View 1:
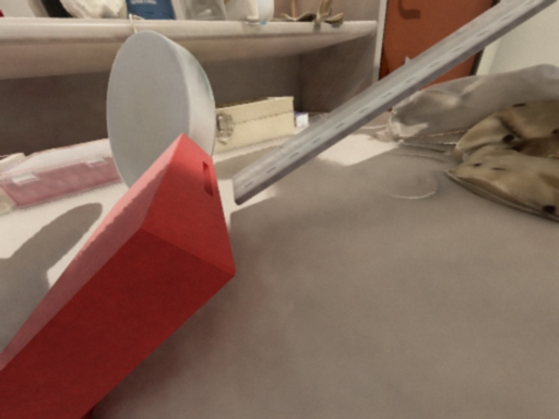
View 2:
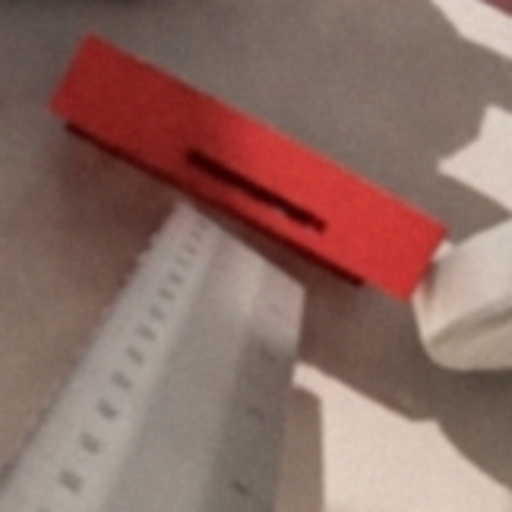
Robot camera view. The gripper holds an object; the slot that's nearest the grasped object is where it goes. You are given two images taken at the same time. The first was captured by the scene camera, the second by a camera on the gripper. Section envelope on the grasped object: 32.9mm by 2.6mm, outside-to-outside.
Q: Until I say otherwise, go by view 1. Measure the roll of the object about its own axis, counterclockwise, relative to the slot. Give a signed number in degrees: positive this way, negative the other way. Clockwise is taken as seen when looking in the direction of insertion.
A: -7
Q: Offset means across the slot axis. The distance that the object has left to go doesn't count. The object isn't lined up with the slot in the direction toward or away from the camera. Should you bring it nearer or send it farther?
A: Nearer
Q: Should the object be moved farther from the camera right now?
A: No
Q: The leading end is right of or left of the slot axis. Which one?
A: right
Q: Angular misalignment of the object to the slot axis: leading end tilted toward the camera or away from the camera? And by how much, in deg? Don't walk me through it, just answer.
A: toward, 1 deg
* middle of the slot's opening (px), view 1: [207, 176]
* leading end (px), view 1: [233, 189]
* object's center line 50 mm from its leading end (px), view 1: [335, 123]
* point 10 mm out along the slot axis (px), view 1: [225, 157]
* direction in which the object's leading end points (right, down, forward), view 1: [-0.84, 0.54, 0.02]
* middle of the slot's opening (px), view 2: [256, 191]
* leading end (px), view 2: [239, 248]
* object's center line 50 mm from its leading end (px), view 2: [214, 321]
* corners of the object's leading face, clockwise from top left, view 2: [179, 197], [306, 288], [298, 297], [172, 207]
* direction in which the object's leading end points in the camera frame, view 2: [0.21, -0.33, 0.92]
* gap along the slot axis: 2.1 mm
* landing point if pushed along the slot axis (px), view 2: [239, 247]
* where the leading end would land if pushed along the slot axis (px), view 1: [230, 192]
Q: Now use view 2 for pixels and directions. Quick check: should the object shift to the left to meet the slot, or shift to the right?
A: It should shift to the right.
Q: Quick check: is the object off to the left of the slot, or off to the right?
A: It's off to the left.
